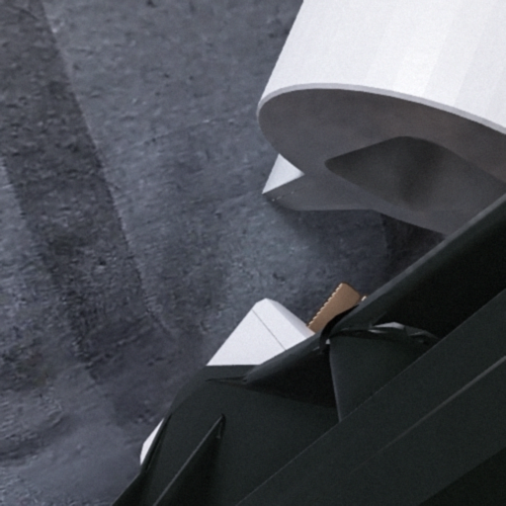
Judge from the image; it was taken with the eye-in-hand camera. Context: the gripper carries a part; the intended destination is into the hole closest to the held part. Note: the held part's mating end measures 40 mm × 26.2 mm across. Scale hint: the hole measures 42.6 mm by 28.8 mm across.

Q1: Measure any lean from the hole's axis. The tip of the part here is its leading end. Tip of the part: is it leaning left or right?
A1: Right.
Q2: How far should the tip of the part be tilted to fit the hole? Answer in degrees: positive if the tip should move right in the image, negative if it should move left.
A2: -16°
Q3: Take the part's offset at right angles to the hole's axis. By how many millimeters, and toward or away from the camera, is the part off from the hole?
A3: 5.7 mm away from the camera.
